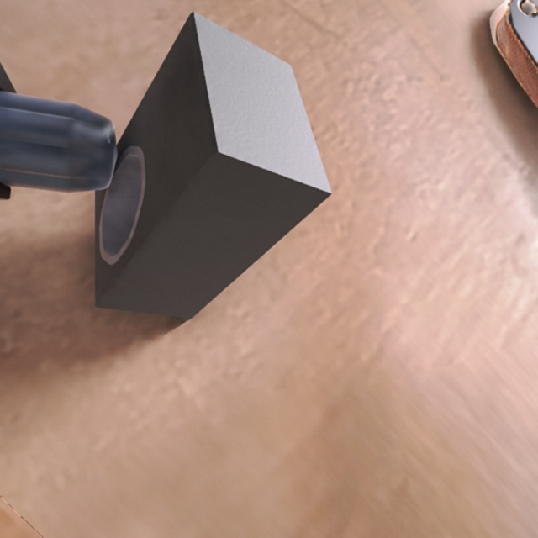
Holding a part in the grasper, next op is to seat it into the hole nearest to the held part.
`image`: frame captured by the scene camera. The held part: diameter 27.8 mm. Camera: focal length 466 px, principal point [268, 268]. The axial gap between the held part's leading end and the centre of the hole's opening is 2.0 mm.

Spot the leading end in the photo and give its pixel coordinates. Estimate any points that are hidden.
[117, 155]
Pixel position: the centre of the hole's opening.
[120, 204]
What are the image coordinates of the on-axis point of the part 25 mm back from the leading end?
[32, 143]
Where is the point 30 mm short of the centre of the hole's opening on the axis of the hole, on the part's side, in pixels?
[15, 178]
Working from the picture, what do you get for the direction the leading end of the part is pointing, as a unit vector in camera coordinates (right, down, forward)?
[0.93, 0.06, 0.37]
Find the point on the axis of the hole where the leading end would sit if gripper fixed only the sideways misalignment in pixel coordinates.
[114, 203]
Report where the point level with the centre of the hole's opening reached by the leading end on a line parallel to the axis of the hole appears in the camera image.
[123, 157]
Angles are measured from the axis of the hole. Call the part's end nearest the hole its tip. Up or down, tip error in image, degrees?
Up 9°
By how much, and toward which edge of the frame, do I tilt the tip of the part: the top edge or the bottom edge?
9° toward the bottom edge
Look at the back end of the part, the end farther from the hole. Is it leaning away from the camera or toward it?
Away
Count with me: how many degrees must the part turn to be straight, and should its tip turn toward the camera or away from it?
13 degrees, away from the camera.
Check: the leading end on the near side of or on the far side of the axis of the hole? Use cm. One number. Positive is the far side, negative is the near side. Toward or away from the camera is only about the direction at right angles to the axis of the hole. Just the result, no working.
0.88
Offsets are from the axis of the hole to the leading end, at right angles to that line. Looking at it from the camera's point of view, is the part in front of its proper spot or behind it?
behind
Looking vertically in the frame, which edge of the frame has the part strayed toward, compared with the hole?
The top edge
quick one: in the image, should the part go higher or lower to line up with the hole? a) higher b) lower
b
